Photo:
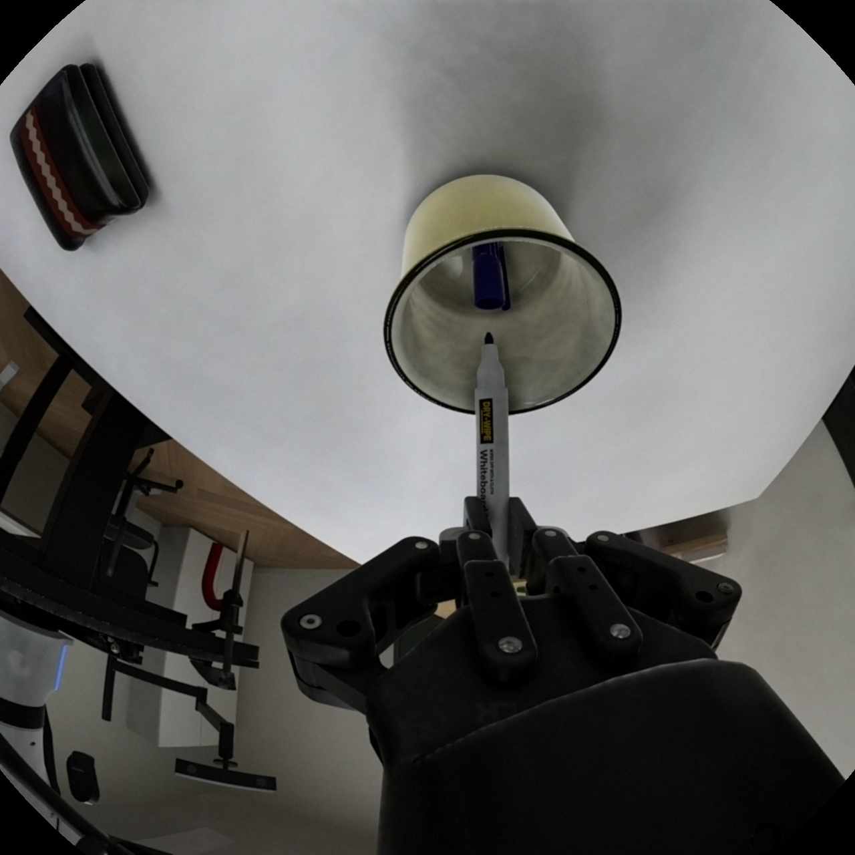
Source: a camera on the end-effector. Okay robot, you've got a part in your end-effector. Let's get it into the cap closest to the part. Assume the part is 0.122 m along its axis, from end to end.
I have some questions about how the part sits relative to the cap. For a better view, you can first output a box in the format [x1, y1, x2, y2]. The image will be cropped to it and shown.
[430, 280, 550, 400]
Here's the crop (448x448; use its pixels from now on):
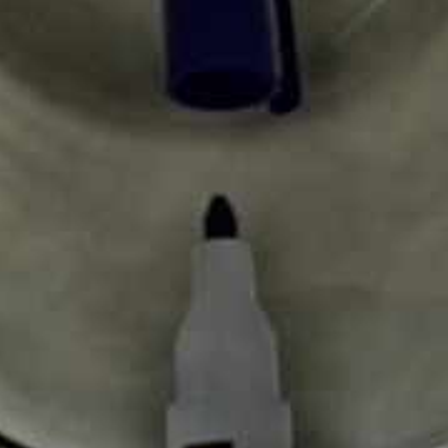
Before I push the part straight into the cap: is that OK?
Yes. It's lined up and straight, so push it straight in.
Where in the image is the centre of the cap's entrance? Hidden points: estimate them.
(222, 88)
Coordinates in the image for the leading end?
(218, 194)
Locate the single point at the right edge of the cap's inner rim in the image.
(272, 86)
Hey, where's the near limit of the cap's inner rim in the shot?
(221, 67)
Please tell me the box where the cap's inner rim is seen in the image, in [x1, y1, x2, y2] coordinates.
[173, 67, 272, 109]
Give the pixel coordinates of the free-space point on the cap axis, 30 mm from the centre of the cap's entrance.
(236, 301)
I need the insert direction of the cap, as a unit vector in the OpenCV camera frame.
[-0.01, -0.99, 0.12]
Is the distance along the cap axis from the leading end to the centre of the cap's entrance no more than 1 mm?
No
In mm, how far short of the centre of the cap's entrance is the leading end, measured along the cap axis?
15.6 mm
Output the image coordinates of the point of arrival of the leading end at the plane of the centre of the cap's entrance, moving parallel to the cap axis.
(211, 86)
